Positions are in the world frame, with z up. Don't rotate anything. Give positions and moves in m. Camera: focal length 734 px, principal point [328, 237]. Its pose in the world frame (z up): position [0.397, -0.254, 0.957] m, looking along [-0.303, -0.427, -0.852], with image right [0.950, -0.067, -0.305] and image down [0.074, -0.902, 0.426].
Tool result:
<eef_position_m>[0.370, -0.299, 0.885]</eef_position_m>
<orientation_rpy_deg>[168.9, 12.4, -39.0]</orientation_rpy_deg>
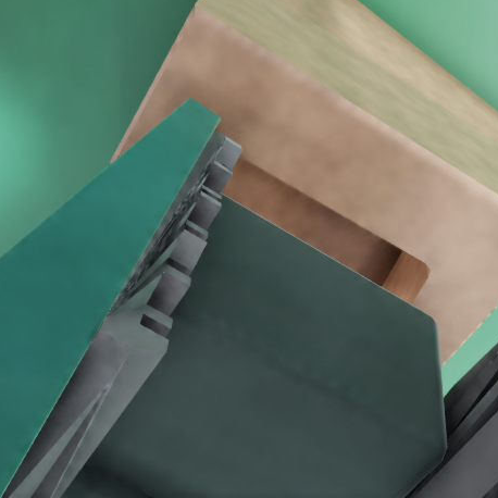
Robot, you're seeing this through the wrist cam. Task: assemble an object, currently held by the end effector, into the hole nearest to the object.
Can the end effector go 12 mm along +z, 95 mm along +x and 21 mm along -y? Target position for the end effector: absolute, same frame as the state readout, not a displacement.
[0.465, -0.320, 0.897]
